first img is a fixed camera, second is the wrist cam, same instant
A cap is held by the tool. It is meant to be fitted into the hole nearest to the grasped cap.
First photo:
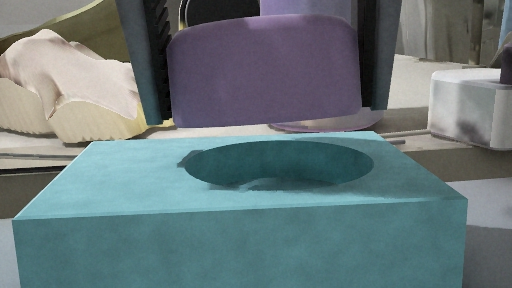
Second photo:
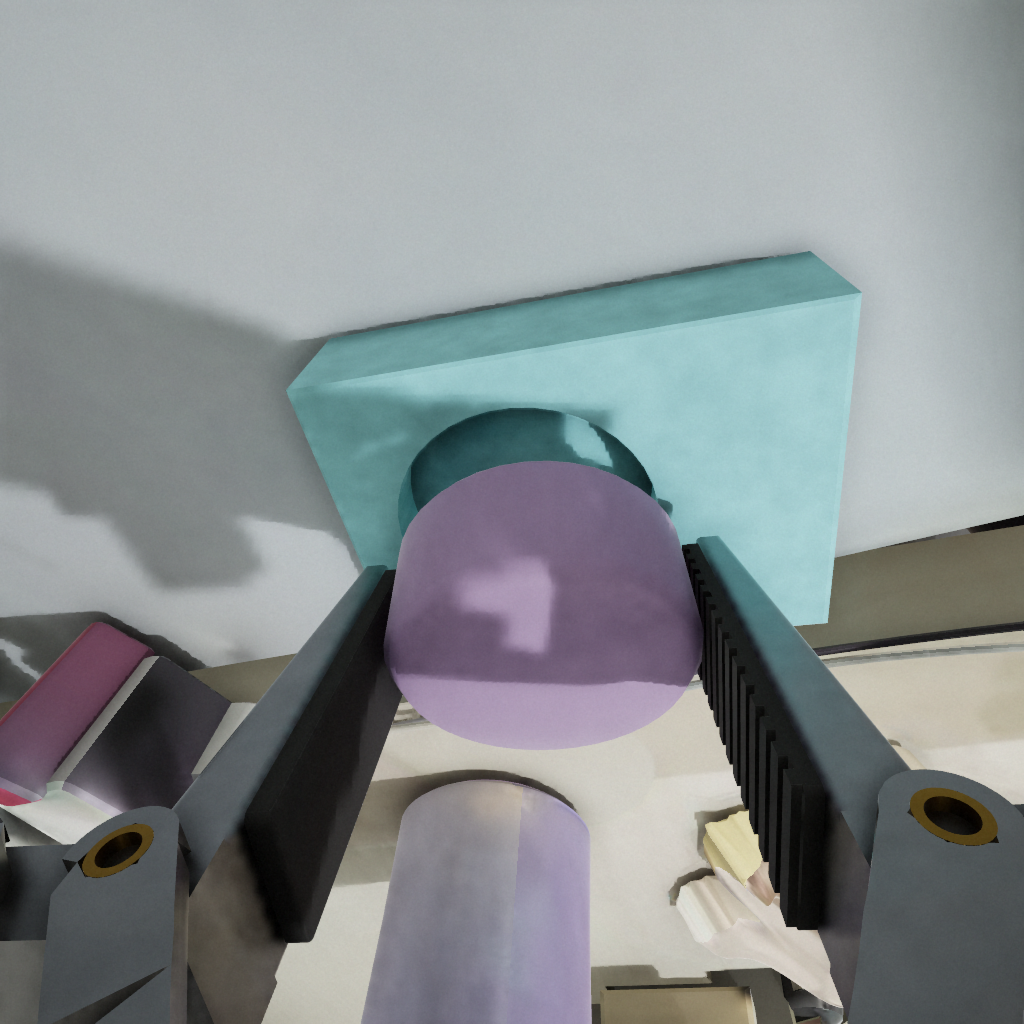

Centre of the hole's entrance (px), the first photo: (278, 161)
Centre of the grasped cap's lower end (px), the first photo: (267, 119)
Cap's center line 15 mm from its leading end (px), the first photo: (263, 69)
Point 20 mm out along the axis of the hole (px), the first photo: (277, 95)
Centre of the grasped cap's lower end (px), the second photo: (539, 565)
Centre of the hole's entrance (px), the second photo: (526, 525)
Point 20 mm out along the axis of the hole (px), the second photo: (521, 587)
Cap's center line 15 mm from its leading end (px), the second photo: (541, 625)
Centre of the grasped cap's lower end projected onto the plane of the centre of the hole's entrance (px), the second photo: (541, 527)
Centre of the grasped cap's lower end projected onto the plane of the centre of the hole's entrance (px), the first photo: (268, 160)
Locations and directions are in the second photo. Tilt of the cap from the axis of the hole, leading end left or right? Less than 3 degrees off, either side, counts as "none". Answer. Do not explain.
Left
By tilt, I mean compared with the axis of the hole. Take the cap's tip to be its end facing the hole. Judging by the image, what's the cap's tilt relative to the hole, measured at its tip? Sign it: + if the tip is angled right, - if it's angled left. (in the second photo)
-4.7°
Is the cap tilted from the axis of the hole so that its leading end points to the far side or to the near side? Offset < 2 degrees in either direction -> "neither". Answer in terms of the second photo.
Near side
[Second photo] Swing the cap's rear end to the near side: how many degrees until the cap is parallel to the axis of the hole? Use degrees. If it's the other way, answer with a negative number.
7.6
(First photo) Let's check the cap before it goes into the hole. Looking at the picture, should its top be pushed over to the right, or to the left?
Right
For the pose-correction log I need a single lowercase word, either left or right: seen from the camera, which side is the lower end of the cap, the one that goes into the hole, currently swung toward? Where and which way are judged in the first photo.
right
